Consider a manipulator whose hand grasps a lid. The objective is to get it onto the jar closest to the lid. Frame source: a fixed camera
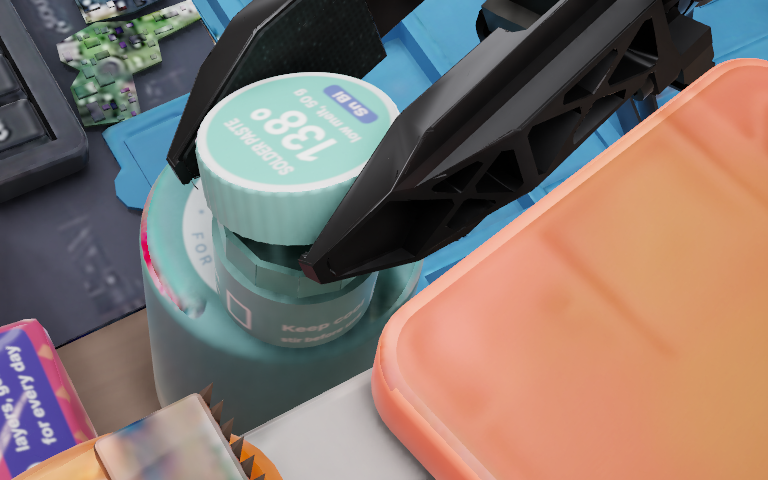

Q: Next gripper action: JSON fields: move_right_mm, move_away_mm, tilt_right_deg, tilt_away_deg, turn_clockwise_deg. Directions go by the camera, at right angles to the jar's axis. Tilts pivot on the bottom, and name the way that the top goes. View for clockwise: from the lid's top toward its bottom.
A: {"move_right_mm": -0.3, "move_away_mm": 0.2, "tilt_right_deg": 11, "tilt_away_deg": -20, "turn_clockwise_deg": 0}
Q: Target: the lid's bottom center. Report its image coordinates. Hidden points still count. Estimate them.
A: [305, 180]
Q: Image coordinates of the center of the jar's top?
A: [302, 203]
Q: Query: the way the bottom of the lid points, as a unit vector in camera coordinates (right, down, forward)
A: [0.07, 0.76, 0.65]
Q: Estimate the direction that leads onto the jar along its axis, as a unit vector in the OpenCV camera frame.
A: [-0.10, 0.49, 0.86]
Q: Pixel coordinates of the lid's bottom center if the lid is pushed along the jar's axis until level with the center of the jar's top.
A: [303, 204]
